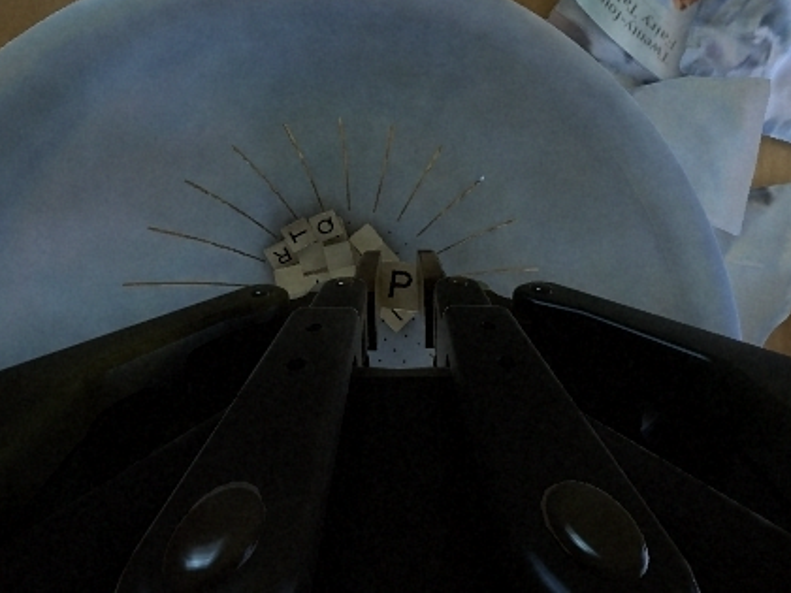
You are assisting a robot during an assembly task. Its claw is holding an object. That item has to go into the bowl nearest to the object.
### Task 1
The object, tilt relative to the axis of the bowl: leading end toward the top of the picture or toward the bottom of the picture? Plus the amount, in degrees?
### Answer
Unclear from this view: probably between 13° up and 33° down. A closer look or another angle would help.
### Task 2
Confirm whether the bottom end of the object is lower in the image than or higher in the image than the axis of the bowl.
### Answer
higher
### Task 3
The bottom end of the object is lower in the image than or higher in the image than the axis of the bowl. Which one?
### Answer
higher
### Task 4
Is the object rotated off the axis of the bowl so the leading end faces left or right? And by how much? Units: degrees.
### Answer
Unclear from this view: probably between 0° and 46° right. I'd look again from closer, or from another side.
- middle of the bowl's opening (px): (343, 320)
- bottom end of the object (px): (401, 286)
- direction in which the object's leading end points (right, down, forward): [0.02, 0.34, 0.94]
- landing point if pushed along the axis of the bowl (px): (394, 282)
